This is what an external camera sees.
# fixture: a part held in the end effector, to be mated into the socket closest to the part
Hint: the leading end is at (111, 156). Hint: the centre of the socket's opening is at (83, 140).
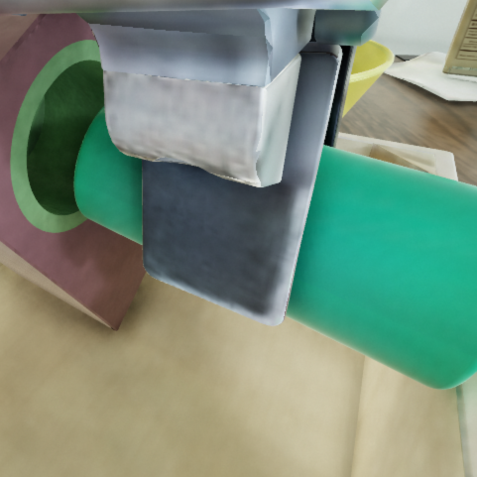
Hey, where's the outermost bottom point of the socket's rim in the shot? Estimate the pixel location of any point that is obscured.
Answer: (62, 215)
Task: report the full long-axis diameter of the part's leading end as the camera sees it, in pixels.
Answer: 132 px
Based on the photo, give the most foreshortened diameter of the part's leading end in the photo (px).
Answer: 60 px
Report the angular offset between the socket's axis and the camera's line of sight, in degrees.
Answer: 55°
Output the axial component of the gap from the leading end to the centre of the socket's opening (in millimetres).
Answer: 5 mm
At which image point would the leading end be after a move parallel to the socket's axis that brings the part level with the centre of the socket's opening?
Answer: (93, 151)
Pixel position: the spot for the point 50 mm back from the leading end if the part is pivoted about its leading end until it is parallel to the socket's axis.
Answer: (388, 236)
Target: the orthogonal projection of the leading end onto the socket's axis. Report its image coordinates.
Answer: (102, 145)
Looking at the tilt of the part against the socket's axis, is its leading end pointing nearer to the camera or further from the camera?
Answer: nearer
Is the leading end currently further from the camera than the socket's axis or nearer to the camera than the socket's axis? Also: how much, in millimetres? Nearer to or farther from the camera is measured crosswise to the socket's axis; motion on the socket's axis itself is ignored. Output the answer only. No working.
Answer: further, 5 mm
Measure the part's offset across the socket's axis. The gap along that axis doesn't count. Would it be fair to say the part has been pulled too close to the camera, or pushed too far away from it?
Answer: pushed
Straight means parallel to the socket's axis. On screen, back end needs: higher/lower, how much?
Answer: Higher, 3°
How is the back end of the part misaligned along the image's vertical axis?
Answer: Tilted down
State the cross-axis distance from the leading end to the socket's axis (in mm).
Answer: 5 mm
